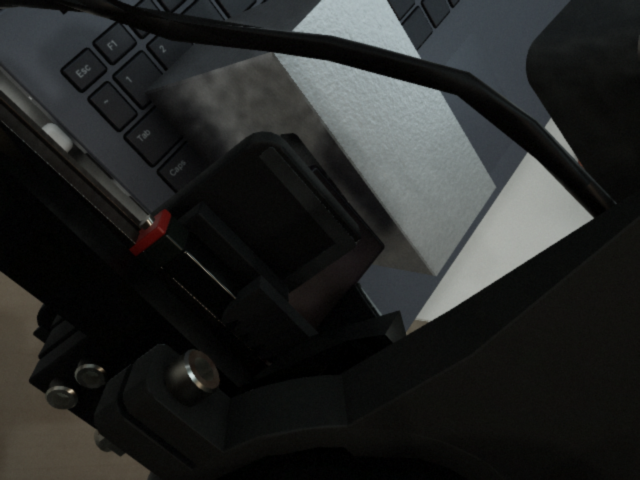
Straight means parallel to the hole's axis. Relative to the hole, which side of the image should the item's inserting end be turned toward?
Left

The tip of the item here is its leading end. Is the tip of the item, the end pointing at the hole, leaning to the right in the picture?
Yes

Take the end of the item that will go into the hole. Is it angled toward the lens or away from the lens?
Toward the lens

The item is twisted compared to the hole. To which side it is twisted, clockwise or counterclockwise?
Counterclockwise

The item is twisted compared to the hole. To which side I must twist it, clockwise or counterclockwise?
Clockwise

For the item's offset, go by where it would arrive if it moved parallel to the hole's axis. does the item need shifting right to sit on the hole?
no

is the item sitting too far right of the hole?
yes
